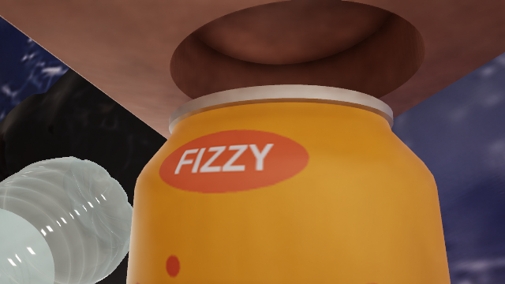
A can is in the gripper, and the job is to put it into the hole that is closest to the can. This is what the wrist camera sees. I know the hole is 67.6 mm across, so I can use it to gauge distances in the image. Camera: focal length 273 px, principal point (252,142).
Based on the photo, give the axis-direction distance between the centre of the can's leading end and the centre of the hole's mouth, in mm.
14.9
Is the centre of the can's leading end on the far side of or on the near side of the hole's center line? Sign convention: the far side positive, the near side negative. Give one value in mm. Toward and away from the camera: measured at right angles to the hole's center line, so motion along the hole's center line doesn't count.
-6.0
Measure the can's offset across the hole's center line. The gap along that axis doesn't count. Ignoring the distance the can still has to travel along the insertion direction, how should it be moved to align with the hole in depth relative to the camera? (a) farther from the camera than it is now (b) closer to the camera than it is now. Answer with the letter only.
a
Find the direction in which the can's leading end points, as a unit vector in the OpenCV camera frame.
[0.00, -0.98, 0.21]
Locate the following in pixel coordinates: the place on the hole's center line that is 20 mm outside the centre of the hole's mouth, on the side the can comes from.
(292,149)
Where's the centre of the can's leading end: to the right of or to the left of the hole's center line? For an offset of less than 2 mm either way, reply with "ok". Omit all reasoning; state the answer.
left
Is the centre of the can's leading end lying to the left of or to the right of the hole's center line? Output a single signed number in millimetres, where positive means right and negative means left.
-3.9
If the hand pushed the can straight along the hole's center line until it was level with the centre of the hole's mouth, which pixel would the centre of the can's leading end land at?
(275,74)
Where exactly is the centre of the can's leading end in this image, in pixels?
(277,126)
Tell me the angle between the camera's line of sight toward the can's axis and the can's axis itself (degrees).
75
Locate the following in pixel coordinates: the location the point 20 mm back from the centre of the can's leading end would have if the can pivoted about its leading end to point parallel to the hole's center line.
(278,205)
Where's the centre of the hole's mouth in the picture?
(289,82)
